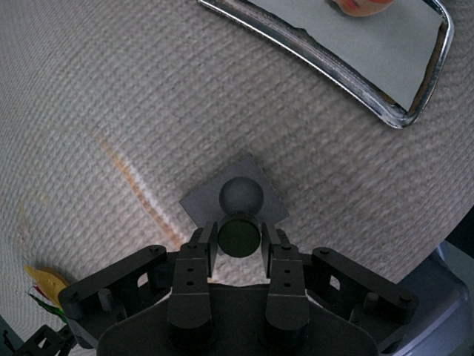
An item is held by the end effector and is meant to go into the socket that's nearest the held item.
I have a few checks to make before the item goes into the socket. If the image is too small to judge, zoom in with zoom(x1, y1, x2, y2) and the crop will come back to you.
zoom(160, 140, 320, 300)
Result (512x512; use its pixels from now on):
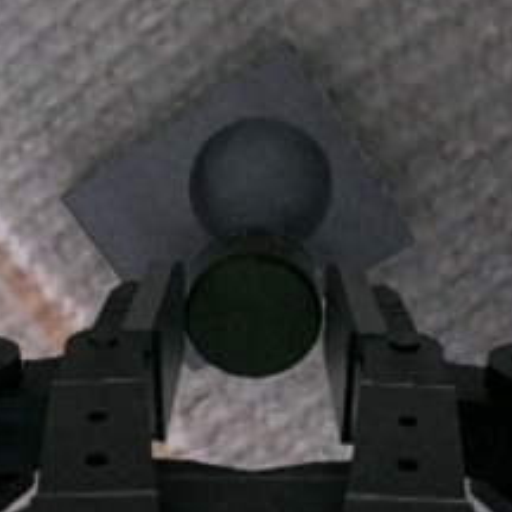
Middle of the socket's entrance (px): (260, 188)
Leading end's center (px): (254, 287)
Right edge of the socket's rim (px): (332, 191)
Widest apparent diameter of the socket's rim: 144 px
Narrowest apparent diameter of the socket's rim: 138 px
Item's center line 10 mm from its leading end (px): (253, 305)
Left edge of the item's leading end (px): (187, 283)
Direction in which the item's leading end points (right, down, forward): [0.02, -0.20, 0.98]
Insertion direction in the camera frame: [0.03, -0.20, 0.98]
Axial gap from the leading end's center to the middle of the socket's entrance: 15.8 mm
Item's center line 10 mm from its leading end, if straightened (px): (253, 305)
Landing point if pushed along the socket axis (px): (255, 261)

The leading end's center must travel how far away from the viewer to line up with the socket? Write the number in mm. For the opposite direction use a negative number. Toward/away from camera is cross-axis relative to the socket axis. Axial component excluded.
-19.6

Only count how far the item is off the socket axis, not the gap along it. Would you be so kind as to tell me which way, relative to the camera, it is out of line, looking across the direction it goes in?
Away from the camera
